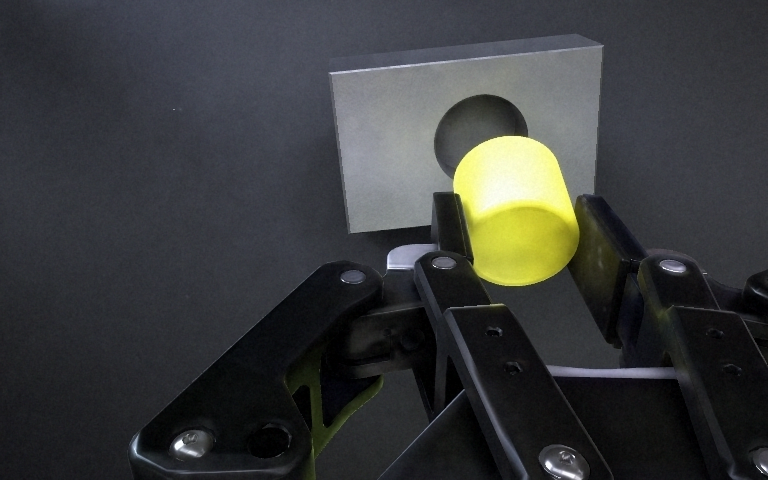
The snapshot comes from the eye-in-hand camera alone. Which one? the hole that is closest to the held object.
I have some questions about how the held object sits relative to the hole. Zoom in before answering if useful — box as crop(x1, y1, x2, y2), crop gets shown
crop(350, 60, 630, 340)
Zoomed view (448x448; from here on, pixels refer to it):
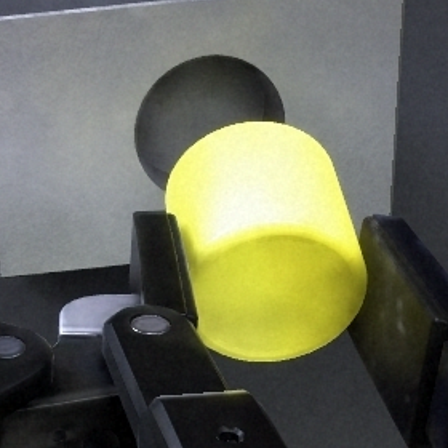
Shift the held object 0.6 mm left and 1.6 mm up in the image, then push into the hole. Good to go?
Not yet. Swing the held object's back end 5° right and 15° up in the image, pivoting on its leading end. Then make that move, and slide it straight in.
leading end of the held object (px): [249, 194]
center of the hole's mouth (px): [209, 131]
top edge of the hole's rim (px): [215, 54]
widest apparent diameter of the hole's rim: 156 px
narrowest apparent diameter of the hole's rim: 142 px
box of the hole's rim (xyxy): [134, 55, 285, 202]
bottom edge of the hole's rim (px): [205, 202]
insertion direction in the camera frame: [-0.06, -0.43, 0.90]
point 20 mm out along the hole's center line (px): [230, 160]
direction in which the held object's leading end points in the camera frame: [0.02, -0.64, 0.76]
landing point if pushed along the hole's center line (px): [212, 138]
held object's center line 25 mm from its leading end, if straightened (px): [286, 248]
